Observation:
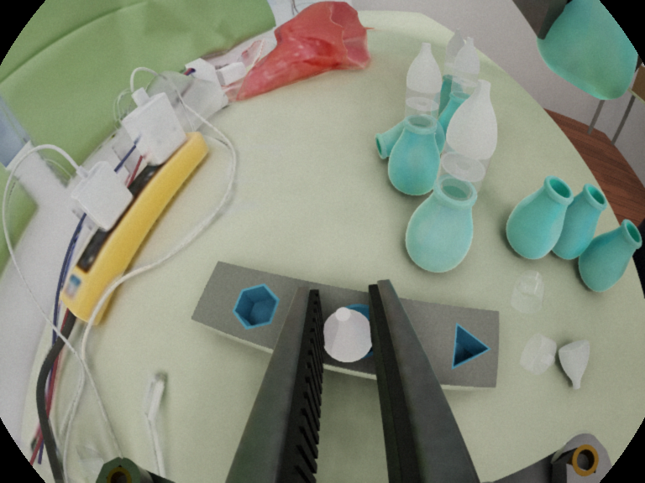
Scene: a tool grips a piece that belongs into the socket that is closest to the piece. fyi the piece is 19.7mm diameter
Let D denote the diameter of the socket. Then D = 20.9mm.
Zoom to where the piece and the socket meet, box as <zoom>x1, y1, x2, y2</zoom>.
<zoom>260, 260, 400, 400</zoom>
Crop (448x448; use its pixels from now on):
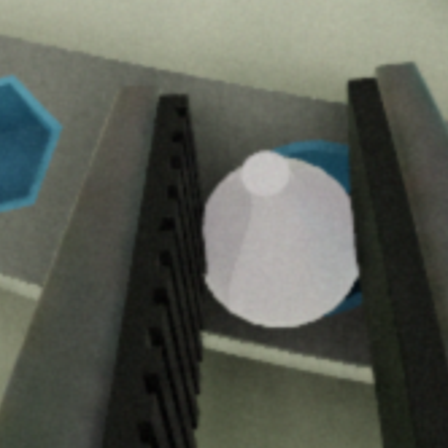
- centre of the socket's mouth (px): x=313, y=226
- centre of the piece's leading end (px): x=282, y=252
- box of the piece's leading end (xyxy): [202, 179, 362, 328]
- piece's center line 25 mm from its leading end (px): x=266, y=176
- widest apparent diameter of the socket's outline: 166 px
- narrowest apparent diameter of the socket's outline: 155 px
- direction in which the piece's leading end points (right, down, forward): [0.15, 0.63, 0.76]
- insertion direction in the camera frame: [0.13, 0.57, 0.81]
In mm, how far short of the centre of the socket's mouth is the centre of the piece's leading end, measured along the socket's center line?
Can't tell exactly when looking along the axis: about 0 to 10 mm. A side view would help.
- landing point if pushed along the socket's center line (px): x=282, y=257
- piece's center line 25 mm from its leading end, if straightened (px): x=272, y=194
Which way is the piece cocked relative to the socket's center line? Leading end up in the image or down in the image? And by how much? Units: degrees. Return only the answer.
down, 4°
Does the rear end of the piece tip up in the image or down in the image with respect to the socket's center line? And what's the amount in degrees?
up, 4°
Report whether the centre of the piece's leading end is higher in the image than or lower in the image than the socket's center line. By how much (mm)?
lower, 3.8 mm
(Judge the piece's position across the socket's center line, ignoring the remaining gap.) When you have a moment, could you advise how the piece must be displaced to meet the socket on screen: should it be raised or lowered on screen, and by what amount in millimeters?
Raised, 3.8 mm
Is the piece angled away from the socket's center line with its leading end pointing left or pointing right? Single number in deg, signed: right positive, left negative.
1
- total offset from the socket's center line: 5.6 mm
